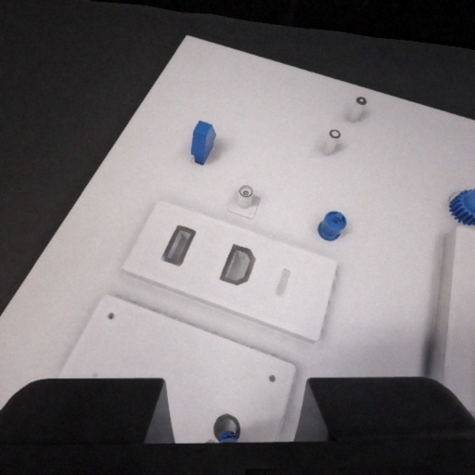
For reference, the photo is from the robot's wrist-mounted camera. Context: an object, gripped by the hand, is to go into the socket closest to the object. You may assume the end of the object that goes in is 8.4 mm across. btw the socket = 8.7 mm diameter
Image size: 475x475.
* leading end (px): [228, 440]
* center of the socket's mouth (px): [227, 429]
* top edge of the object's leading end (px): [228, 430]
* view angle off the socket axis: 4 deg
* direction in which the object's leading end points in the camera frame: [-0.03, 0.25, 0.97]
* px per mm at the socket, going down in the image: 2.4
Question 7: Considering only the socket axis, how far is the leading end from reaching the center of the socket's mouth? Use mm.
Can't tell exactly from nearly end-on: roughly 0 to 14 mm. A look from the side would settle it.
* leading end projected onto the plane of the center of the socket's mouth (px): [228, 439]
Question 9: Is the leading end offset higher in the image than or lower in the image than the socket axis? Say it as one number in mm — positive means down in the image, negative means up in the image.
4
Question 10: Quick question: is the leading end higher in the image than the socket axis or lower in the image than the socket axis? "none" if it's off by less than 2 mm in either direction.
lower
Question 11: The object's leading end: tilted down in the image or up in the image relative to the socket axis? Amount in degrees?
Hard to tell from this view: probably between 22 deg up and 19 deg down. A closer look or another angle would help.
